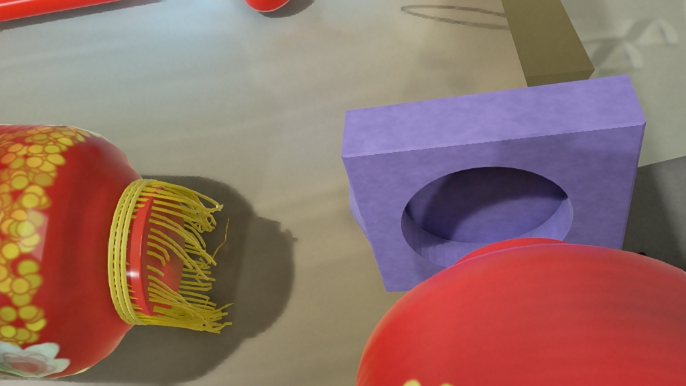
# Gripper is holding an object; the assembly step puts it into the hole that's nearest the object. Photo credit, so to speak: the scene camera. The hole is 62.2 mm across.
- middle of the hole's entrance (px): (485, 224)
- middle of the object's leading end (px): (519, 296)
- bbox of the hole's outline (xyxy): [401, 166, 572, 271]
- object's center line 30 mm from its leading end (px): (537, 372)
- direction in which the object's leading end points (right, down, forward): [0.06, -0.63, 0.78]
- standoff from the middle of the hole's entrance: 29.4 mm
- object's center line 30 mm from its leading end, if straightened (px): (531, 381)
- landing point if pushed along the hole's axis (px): (510, 227)
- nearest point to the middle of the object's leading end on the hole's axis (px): (491, 293)

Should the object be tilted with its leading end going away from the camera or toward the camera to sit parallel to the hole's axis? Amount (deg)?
toward, 9.5°

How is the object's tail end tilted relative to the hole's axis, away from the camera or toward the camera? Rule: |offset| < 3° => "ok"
toward

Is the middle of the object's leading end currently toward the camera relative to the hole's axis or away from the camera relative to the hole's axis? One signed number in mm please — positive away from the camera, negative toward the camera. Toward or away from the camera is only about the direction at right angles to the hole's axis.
3.1

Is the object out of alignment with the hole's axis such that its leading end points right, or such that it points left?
left
